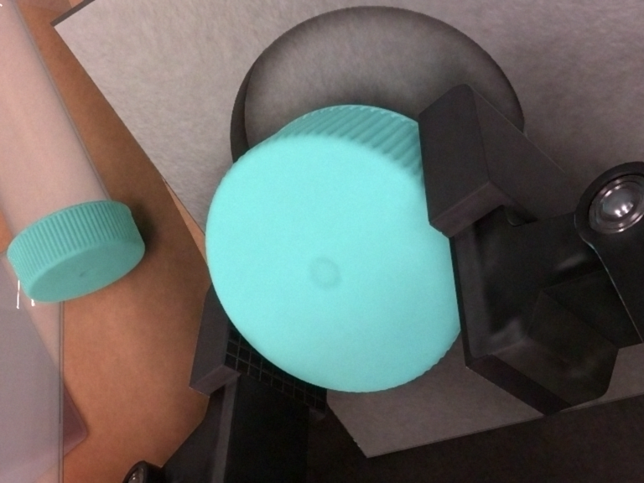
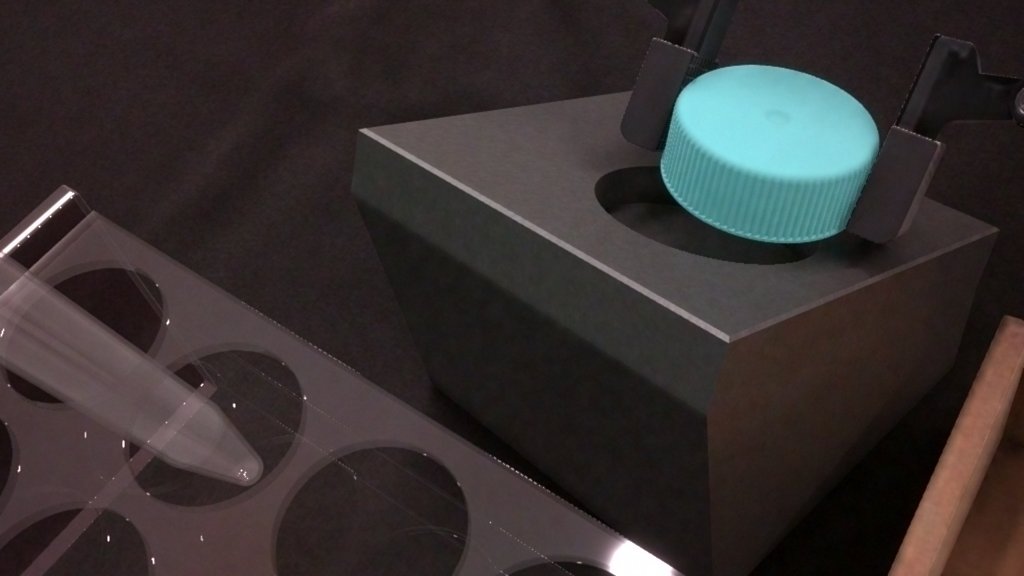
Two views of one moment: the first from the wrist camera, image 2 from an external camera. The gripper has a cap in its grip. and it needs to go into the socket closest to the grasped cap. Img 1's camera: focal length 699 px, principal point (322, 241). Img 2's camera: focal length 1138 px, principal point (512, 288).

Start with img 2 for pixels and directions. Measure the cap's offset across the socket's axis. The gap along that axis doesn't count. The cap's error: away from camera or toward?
Away from the camera.

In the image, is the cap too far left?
No

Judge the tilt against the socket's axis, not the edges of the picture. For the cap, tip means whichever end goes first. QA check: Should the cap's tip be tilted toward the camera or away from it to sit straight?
The tip should be tilted 16° toward the camera.
